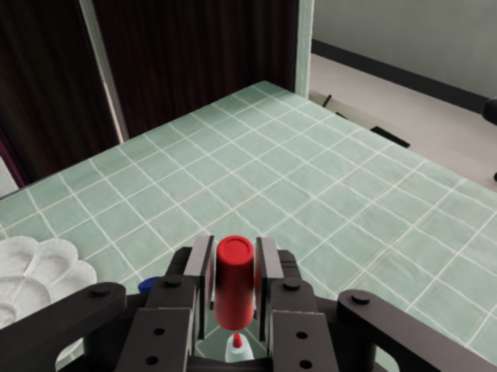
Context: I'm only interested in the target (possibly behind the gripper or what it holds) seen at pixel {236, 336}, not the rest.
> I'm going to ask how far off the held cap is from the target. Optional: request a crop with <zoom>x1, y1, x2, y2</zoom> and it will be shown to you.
<zoom>190, 260, 290, 360</zoom>
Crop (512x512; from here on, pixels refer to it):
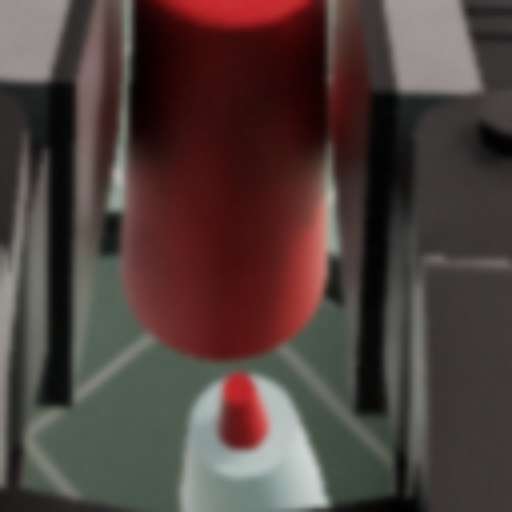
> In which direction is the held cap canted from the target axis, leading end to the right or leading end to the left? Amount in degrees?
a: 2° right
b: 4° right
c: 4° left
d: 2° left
c
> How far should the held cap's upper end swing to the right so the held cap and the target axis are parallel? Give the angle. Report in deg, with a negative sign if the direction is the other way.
-4
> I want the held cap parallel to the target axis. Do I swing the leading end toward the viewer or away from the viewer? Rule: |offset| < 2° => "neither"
toward
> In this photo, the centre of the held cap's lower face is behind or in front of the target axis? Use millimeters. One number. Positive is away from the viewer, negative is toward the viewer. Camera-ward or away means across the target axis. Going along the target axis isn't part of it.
0
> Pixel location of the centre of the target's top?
(238, 388)
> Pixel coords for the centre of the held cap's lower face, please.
(223, 265)
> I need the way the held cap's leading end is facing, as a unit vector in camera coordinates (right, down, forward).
[-0.04, 0.72, 0.69]
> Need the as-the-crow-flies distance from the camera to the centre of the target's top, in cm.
19.9 cm
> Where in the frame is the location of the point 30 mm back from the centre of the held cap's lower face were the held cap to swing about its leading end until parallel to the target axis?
(196, 51)
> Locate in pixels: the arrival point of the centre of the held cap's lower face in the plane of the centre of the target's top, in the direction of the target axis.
(239, 388)
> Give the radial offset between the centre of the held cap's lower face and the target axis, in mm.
0 mm
